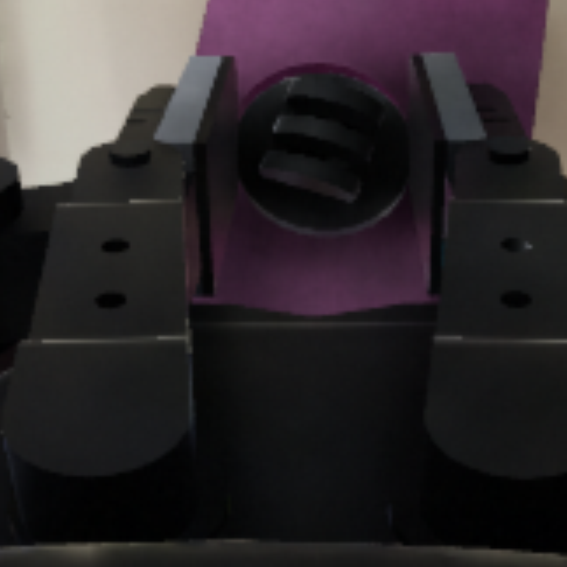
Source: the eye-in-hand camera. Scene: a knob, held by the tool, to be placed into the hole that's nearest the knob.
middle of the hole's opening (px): [319, 140]
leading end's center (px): [323, 160]
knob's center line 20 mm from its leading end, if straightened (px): [323, 132]

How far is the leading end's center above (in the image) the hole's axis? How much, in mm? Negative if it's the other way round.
-3.7

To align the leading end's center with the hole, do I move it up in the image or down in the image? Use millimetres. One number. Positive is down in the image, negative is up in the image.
-3.7

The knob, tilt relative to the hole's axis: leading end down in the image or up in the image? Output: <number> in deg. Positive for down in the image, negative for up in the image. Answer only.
1

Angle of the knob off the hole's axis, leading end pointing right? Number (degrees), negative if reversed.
0

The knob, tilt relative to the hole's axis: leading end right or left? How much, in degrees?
0°

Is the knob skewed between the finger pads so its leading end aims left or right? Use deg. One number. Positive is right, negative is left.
0
